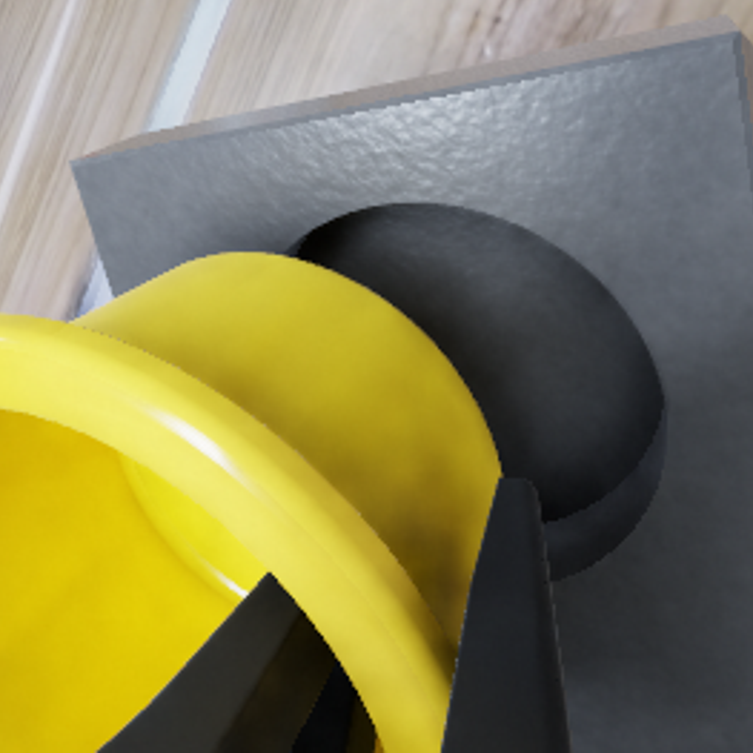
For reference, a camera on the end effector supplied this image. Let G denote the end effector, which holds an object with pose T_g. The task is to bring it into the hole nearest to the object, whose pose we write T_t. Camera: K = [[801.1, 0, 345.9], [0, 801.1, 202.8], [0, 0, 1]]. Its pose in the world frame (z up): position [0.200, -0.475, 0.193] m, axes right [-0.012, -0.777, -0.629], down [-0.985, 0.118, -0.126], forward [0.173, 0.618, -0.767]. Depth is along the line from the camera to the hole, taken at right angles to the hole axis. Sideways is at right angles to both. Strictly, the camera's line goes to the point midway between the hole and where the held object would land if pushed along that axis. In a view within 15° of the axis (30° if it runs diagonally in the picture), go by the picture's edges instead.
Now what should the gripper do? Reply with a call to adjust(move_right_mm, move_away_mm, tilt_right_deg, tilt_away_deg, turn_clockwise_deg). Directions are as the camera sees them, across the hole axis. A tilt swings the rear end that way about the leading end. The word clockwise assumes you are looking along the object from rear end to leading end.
adjust(15.6, -10.7, 3, -2, 0)
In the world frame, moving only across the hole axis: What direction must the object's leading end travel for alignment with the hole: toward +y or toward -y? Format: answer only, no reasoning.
-y
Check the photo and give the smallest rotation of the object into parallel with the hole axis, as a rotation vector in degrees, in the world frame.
[3, 0, 2]
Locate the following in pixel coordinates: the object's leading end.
[292, 450]
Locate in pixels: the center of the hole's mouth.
[433, 409]
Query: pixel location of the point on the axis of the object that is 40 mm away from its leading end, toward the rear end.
[127, 654]
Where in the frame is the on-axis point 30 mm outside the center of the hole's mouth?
[374, 533]
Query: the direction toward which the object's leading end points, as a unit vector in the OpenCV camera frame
[0.40, -0.31, 0.86]
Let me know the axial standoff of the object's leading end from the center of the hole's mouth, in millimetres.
13.9 mm
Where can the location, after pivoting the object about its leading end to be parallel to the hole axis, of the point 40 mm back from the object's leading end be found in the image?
[145, 658]
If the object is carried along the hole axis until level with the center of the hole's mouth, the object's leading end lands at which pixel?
[325, 403]
